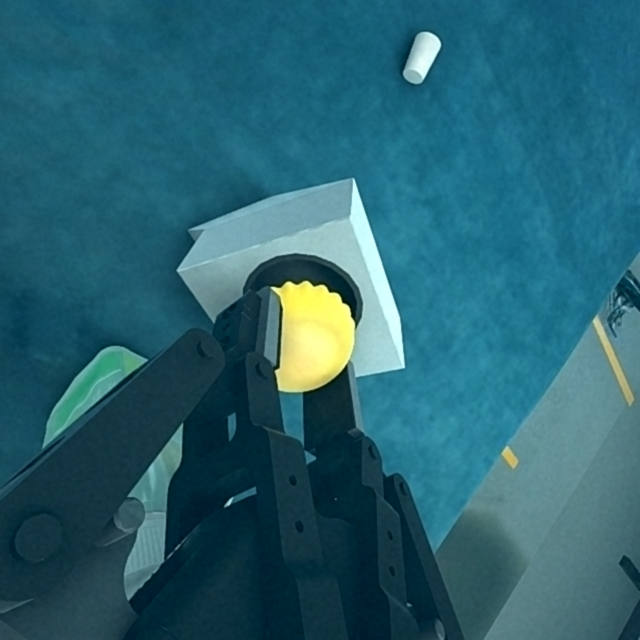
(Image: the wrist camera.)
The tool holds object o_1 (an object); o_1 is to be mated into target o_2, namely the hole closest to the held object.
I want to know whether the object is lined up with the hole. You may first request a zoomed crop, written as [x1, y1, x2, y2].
[230, 200, 420, 390]
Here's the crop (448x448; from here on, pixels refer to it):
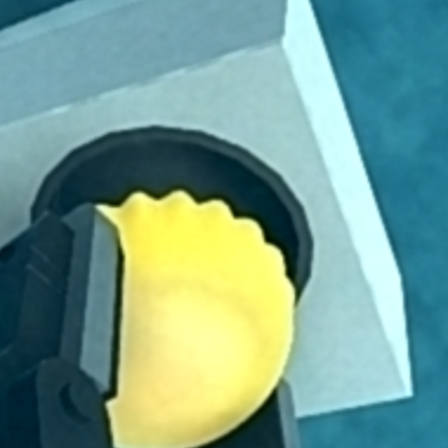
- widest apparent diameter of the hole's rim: 259 px
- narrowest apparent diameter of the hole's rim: 200 px
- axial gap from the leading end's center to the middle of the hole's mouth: 15 mm
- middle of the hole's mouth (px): (170, 251)
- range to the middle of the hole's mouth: 17.1 cm
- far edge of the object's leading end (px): (137, 405)

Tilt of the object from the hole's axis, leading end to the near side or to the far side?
far side

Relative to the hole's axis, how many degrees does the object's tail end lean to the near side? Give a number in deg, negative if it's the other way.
10.8
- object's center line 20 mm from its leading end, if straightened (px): (134, 388)
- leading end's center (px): (153, 304)
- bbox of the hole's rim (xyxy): [43, 140, 298, 344]

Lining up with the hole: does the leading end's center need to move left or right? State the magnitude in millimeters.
right, 1 mm

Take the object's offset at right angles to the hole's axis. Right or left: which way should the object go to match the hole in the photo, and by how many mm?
Right, 1 mm
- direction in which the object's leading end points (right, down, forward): [-0.19, -0.53, 0.83]
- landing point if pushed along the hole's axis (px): (164, 250)

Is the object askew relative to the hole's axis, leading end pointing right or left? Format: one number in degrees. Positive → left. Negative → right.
14.5

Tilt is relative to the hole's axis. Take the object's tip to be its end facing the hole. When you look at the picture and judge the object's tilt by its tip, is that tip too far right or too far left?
The tip is too far left.
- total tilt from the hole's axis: 18.1°
